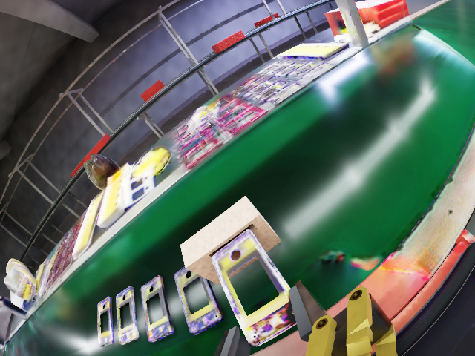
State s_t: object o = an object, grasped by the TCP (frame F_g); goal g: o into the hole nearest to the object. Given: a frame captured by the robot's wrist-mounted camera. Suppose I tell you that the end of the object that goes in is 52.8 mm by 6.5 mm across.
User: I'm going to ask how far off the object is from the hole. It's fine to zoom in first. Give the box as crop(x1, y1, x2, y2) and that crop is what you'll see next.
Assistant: crop(170, 190, 330, 350)
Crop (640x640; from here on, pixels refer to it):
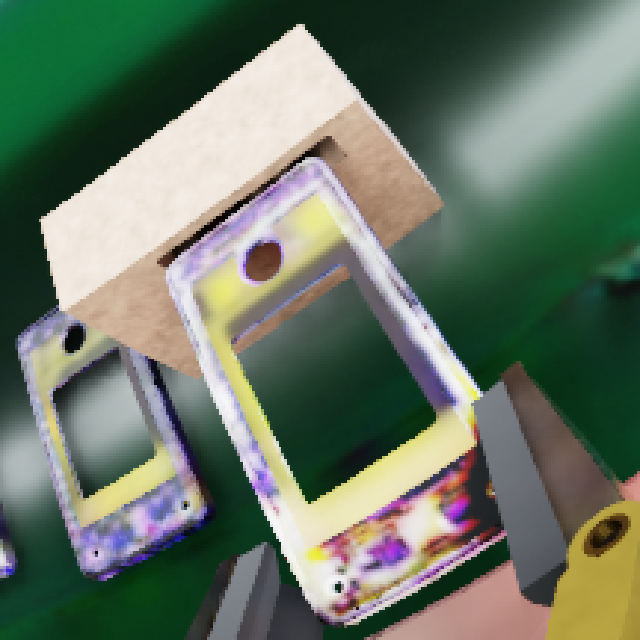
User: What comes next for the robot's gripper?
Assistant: Move the object 3 mm right and 3 mm away from the camera. Then slide it straight in.
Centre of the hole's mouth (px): (251, 210)
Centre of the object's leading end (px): (242, 216)
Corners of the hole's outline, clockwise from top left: (154, 261), (328, 134), (348, 155), (179, 278)
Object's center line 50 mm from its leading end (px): (322, 368)
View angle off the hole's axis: 50 degrees
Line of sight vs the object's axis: 52 degrees
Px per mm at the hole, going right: 3.8
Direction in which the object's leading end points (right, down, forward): [-0.37, -0.48, 0.80]
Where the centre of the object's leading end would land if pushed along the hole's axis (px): (238, 208)
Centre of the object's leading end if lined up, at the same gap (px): (255, 217)
